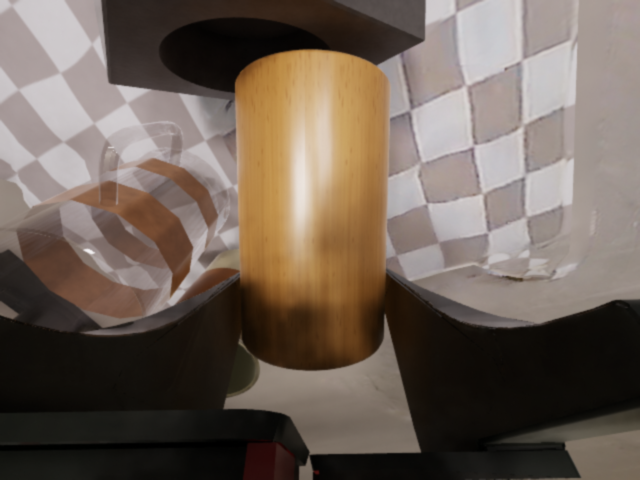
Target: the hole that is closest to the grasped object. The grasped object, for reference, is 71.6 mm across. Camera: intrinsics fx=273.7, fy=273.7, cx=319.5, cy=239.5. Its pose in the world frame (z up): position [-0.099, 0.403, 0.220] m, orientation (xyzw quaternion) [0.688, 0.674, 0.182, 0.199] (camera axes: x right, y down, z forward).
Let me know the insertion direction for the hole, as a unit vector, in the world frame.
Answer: [-0.94, -0.04, -0.34]
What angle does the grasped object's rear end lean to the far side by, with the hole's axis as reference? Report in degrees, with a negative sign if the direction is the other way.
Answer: -5
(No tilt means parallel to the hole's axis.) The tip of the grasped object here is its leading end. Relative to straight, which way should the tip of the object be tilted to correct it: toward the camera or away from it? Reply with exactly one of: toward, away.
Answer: toward
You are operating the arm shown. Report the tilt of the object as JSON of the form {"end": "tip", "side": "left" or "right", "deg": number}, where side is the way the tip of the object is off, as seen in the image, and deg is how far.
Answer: {"end": "tip", "side": "right", "deg": 4}
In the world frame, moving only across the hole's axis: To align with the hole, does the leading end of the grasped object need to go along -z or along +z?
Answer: +z
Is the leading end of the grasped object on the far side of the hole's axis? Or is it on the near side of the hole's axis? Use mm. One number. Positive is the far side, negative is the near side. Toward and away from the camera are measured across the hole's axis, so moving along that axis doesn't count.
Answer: +5
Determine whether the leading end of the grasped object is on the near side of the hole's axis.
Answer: no
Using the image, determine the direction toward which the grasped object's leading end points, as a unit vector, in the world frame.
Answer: [-0.90, 0.02, -0.43]
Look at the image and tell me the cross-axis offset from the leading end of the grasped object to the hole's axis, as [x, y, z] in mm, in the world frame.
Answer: [-2.0, -26.1, 8.2]
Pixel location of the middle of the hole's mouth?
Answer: (252, 66)
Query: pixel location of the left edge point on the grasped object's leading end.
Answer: (237, 88)
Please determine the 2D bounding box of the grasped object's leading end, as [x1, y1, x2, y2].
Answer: [236, 47, 389, 117]
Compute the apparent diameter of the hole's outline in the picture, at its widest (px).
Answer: 175 px
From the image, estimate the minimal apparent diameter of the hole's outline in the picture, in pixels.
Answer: 76 px
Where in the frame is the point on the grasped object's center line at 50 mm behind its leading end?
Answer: (313, 197)
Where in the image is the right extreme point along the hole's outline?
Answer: (333, 65)
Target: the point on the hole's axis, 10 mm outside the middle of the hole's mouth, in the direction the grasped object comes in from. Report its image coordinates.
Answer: (254, 91)
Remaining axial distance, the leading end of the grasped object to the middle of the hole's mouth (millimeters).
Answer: 9 mm
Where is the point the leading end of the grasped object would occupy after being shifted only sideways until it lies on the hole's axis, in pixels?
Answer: (254, 89)
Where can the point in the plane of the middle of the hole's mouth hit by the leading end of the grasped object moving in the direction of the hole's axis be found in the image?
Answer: (312, 70)
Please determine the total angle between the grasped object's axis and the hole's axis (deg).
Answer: 6°
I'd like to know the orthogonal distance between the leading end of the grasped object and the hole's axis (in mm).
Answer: 27 mm
